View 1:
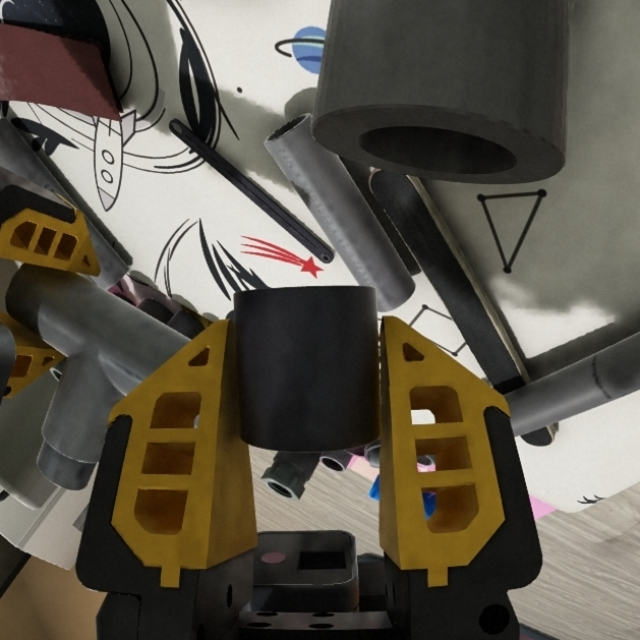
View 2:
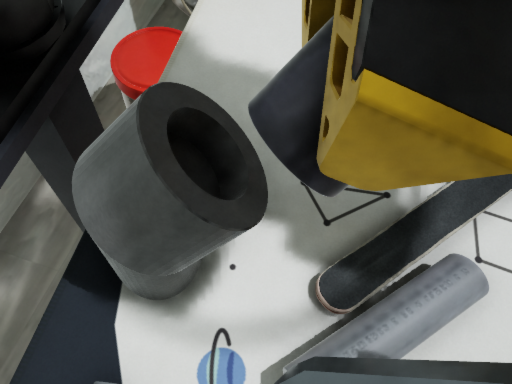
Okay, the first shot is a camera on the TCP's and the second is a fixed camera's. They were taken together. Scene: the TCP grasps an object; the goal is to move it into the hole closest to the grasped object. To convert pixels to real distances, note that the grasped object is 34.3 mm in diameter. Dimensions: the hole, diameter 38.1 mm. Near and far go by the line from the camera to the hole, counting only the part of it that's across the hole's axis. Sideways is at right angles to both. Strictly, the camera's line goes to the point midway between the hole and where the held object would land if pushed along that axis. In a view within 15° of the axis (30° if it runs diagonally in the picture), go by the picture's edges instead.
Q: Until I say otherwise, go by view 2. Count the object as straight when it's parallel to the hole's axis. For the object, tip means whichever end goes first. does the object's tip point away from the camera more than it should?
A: no
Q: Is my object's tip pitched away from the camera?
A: No.
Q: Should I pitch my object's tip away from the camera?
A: Yes.
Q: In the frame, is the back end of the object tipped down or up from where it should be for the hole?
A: up
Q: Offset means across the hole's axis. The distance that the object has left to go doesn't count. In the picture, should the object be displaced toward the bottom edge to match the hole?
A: No
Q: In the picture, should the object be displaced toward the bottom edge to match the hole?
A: No
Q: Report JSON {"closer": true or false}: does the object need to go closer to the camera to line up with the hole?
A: {"closer": false}
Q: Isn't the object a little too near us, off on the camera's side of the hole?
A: Yes
